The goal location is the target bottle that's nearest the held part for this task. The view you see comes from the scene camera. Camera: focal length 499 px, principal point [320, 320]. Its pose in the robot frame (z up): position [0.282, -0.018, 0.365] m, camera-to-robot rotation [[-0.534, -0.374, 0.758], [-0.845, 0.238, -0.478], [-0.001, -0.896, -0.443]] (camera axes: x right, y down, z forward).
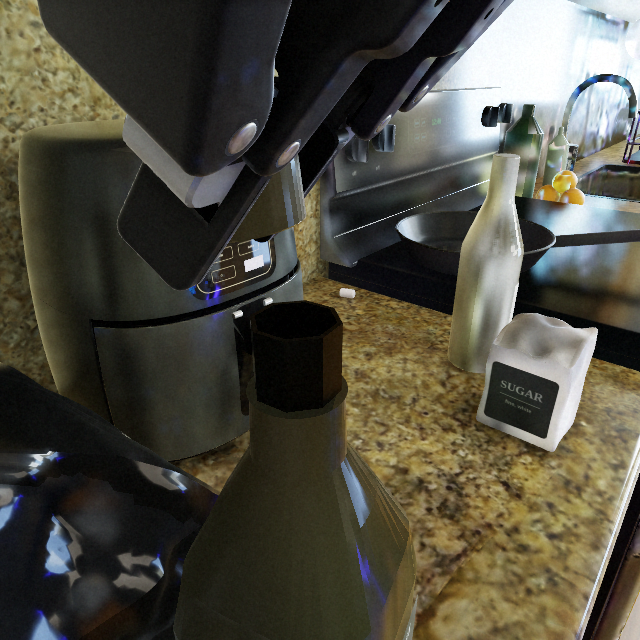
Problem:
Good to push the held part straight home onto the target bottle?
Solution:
Not yet. Tilt the held part's tail end 7° to the right and 2° toward the viewer, pivoting on its leading end. Shift the held part 13 mm to the right and 7 mm away from the viewer. Then guide it straight on.
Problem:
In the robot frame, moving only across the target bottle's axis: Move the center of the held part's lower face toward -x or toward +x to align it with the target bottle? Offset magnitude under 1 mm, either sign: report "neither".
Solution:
neither
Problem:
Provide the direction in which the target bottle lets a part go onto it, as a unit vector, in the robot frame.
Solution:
[0.00, 0.00, -1.00]
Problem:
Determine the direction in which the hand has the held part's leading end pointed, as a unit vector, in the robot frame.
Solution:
[-0.09, -0.09, -0.99]
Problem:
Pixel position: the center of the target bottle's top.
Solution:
[295, 319]
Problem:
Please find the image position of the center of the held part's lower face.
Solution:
[240, 225]
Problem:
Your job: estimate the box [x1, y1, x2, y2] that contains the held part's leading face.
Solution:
[172, 208, 306, 245]
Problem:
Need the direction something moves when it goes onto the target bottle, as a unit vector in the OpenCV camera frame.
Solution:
[0.00, 0.90, 0.44]
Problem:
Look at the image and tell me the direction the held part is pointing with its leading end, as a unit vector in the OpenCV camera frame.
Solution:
[0.12, 0.90, 0.42]
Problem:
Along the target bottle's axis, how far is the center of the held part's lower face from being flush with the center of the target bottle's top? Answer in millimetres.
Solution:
29 mm
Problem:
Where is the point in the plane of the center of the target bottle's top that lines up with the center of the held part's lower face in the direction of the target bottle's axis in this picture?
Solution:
[248, 333]
